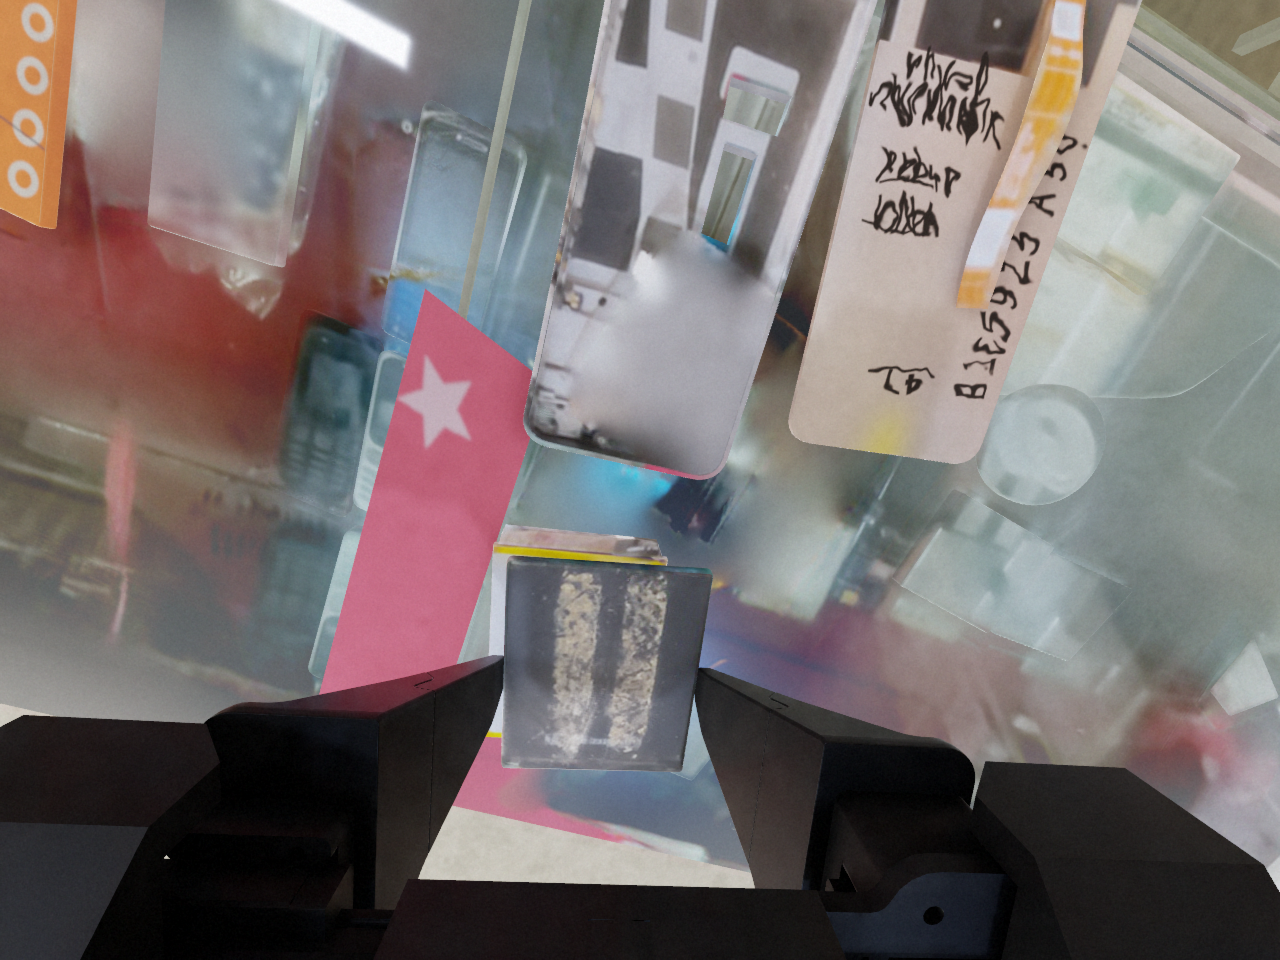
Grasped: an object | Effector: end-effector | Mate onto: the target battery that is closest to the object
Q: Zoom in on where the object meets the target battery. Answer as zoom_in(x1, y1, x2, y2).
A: zoom_in(330, 400, 800, 870)
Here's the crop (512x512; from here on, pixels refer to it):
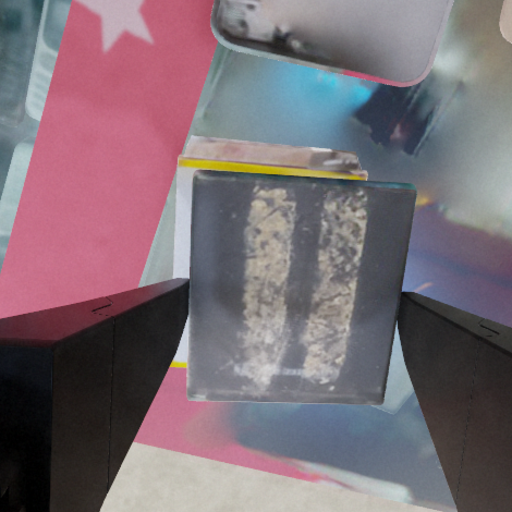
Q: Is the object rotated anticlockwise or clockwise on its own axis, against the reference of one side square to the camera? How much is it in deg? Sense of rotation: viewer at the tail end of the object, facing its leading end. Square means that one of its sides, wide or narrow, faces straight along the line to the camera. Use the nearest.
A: 4° clockwise
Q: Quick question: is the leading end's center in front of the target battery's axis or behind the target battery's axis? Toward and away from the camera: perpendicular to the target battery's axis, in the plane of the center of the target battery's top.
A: In front
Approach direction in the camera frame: [-0.06, -0.31, 0.95]
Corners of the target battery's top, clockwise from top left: x=174, y=157, x=369, y=174, x=337, y=376, x=167, y=368
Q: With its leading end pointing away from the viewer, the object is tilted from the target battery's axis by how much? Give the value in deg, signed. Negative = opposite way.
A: 1
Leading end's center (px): x=296, y=291
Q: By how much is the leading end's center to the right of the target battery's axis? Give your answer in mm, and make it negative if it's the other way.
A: 11
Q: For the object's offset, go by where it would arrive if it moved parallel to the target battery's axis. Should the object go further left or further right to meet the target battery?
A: left
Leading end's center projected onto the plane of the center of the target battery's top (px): x=297, y=245
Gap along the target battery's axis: 23 mm
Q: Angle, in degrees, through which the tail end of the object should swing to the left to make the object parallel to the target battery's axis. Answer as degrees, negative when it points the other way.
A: 0
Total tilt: 1°
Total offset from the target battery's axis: 17 mm
